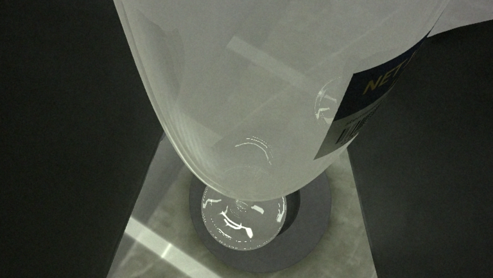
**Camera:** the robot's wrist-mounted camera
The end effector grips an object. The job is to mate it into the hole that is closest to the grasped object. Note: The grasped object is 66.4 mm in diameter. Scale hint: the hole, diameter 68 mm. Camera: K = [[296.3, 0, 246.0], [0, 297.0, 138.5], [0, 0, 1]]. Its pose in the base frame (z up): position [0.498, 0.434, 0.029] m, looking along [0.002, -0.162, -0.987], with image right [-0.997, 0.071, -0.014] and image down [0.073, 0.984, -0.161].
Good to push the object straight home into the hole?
Not yet. Tilt the object's tail end 3° left and 14° down in the image, pivoting on its leading end. Move the object 13.0 mm right and 5.2 mm up in the image. Then slide it straight in.
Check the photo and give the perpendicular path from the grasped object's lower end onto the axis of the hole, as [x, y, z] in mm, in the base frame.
[-13.3, -4.3, 0.0]
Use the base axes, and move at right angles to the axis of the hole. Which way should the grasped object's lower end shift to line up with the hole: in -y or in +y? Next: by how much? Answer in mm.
-y, 4.3 mm
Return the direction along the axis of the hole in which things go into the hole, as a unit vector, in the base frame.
[0.00, 0.00, -1.00]
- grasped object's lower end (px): x=244, y=205
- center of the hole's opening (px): x=260, y=197
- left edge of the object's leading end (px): x=201, y=204
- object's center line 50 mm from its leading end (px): x=246, y=190
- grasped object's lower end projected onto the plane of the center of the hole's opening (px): x=244, y=204
